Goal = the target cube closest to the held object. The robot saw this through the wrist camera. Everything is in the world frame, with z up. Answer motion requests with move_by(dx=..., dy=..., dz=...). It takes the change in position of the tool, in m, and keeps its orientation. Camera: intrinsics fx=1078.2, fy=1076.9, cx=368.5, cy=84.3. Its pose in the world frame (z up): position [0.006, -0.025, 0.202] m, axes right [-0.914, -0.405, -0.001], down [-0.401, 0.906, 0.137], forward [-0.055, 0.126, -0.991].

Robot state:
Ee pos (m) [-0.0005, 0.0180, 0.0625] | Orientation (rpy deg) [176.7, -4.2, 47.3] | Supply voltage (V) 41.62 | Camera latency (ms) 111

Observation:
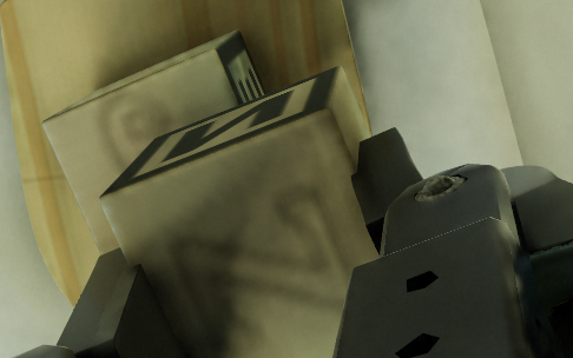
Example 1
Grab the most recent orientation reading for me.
[176.7, -4.2, 47.3]
